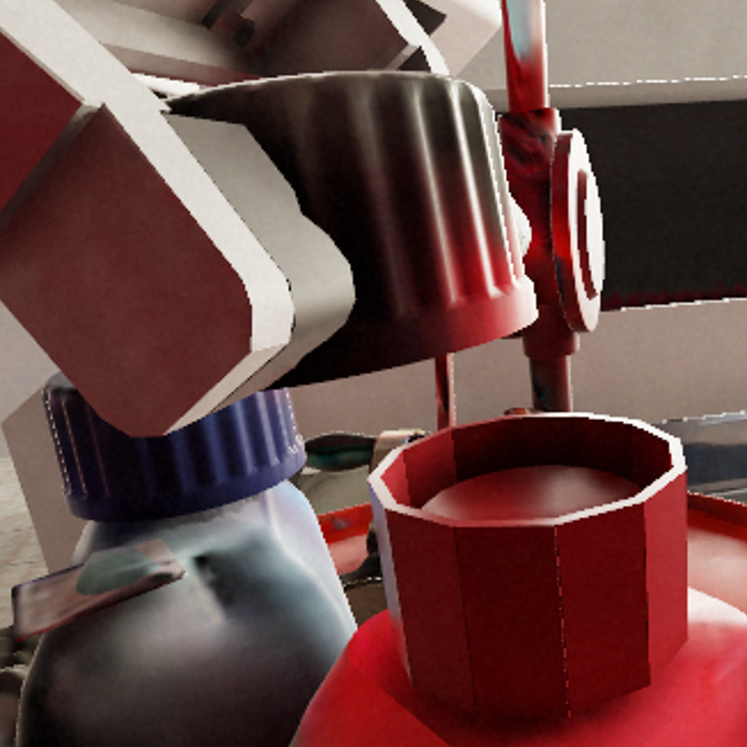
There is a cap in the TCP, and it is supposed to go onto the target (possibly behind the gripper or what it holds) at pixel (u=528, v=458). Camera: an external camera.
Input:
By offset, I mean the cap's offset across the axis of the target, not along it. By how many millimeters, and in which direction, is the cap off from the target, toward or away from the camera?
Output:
8 mm away from the camera
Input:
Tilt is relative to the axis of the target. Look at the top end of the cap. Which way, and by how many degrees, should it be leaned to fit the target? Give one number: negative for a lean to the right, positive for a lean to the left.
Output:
-5°
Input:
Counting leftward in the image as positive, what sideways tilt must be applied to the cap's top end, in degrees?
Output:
-5°
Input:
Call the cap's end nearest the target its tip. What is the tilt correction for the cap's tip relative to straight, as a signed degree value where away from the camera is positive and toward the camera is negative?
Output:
+2°
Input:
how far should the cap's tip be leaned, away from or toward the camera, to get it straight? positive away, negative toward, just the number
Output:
+2°
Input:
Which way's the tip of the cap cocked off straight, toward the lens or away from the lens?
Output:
Toward
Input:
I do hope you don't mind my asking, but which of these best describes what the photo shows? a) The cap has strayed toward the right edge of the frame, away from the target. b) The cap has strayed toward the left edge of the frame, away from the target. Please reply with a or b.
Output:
b
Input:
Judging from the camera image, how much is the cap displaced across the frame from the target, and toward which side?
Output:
19 mm toward the left
